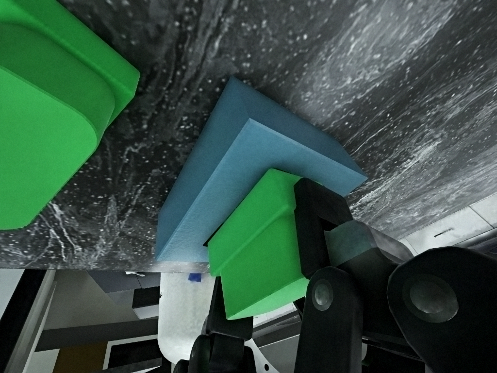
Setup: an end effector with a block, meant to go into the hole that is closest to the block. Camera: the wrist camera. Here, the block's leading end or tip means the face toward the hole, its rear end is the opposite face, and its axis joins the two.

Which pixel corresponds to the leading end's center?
[258, 216]

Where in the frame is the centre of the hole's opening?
[258, 218]

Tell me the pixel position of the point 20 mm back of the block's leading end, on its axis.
[269, 253]

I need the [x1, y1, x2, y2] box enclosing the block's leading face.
[206, 167, 322, 245]

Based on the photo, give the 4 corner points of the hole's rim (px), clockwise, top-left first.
[272, 166], [326, 186], [250, 249], [201, 246]

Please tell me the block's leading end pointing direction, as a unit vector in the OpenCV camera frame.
[-0.22, -0.75, 0.62]

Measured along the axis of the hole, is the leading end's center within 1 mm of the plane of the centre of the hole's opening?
yes

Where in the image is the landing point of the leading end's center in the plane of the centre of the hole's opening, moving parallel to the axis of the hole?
[258, 215]

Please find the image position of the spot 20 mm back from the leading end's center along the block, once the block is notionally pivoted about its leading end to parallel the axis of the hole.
[269, 253]

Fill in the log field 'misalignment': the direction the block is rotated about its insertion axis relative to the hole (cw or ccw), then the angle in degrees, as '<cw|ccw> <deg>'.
ccw 3

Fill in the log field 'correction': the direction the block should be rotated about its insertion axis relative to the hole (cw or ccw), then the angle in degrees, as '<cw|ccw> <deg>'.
cw 3

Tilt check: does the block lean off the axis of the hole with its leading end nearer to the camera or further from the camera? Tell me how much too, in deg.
1° nearer

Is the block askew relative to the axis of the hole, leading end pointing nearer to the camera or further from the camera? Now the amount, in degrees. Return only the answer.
1° nearer

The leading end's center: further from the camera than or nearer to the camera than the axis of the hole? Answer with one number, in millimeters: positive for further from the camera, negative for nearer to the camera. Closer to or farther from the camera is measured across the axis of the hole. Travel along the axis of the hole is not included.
-3.8

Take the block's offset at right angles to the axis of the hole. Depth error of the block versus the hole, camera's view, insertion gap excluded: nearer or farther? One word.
nearer

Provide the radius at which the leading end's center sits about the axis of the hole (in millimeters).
3.8
